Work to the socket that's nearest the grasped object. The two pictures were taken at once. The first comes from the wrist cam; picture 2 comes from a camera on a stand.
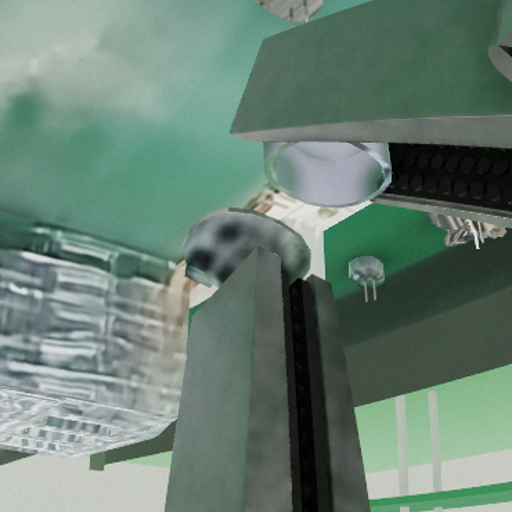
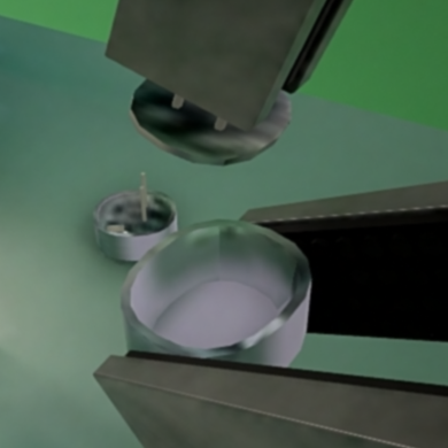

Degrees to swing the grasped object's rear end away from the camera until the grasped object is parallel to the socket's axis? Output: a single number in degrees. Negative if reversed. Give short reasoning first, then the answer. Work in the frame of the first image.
If it were straight, the grasped object would be seen about 62° from end-on
It's seen about 44° from end-on
Its rear end leans 62 - 44 = 18° closer to the camera, so its leading end points farther from the camera
=> +18
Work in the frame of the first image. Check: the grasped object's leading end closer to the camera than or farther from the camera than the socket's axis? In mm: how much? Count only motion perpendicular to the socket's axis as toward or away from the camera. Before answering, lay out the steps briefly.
The first image: leading end at [247, 253], socket at [329, 173]
The second image: leading end at [208, 111], socket at [213, 284]
Let g be the gap along the axis, d the offset away from the first image's camera, and s the offset to the right in the first image
s ≈ -16.2 mm
In the first image it looks 13.7 mm out along the axis: 0.81 g + 0.58 d + 0.05 s = 13.7
In the second image it looks -0.3 mm across the axis (right is positive): -0.99 d + 0.12 s = -0.3
Solving: g = 19.1 mm, d = -1.7 mm
=> 1.7 mm closer
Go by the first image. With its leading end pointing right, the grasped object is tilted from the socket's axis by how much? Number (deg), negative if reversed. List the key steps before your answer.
Leading end at [247, 253]
10 mm back along its center line: [246, 293]
If it were straight, that would be at [246, 303]
The difference has a component of 1.4 px right
At about 5.67 px/mm, that's 1.4 / 5.67 = 0.2 mm
Its rear end leans asin(0.2 / 10) = 1° that way, so its leading end points left
=> -1
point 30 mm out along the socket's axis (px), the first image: [337, 310]
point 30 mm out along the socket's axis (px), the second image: [211, 123]
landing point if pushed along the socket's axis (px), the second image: [209, 207]
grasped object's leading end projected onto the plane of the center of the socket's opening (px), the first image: [249, 170]
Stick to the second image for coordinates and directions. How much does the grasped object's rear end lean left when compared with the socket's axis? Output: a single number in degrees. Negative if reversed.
-18
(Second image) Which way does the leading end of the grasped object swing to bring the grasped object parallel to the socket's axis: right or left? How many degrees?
18° right
